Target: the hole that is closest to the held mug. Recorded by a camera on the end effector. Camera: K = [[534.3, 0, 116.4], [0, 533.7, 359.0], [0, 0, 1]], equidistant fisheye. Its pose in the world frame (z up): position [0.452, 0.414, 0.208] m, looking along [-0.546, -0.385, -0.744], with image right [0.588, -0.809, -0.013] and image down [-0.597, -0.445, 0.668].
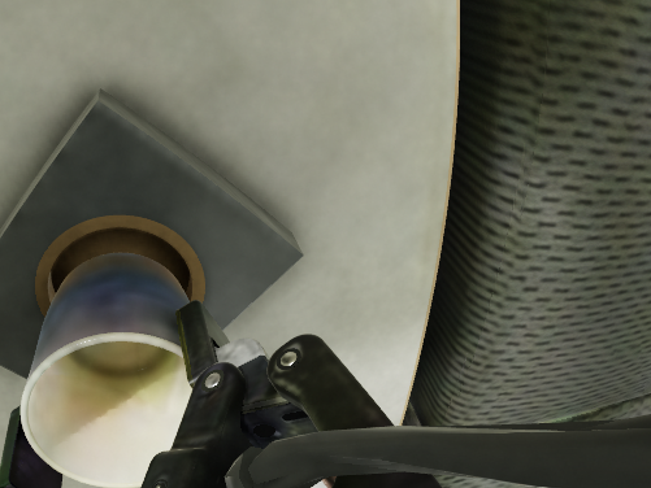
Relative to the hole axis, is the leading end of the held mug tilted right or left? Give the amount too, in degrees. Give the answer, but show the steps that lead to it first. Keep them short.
Leading end at [120, 312]
50 mm back along its center line: [121, 388]
If it were straight, that would be at [119, 402]
The difference has a component of 1.7 px right
At about 3.04 px/mm, that's 1.7 / 3.04 = 0.6 mm
Its back end leans asin(0.6 / 50) = 1° that way, so its leading end points left
So: left, 1 degree
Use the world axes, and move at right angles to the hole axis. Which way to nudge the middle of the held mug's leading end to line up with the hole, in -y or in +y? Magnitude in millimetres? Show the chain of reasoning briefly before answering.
Move right ≈ -0.4 mm, along [0.58, -0.81, 0.00]
Move away from the camera ≈ -0.3 mm, along [-0.81, -0.58, 0.00]
y: -0.4 × -0.81 + -0.3 × -0.58 = 0.5 mm
So: +y, 0.5 mm
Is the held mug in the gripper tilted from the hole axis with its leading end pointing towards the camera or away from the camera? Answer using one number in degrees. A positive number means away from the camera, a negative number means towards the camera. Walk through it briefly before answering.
If it were straight, the held mug would be seen about 37° from end-on
It's seen about 30° from end-on
Its back end leans 37 - 30 = 7° towards the camera, so its leading end points away from the camera
So: 7
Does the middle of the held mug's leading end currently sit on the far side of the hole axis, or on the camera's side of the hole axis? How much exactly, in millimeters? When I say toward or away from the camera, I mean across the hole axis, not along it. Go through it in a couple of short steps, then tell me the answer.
Leading end at [120, 312], hole at [120, 291]
Gap along the axis ≈ 14.4 mm
Pushed straight in, it lands at [120, 292]
Its miss has a component of 0.6 px away from the camera
Scale that way ≈ 1.93 px/mm
Offset = 0.6 / 1.93 = 0.3 mm
So: far side, 0.3 mm
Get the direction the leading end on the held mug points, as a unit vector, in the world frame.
[-0.11, -0.07, -0.99]
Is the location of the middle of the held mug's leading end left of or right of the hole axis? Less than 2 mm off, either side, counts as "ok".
ok
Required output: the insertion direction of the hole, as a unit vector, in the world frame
[0.00, 0.00, -1.00]
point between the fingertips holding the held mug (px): [114, 367]
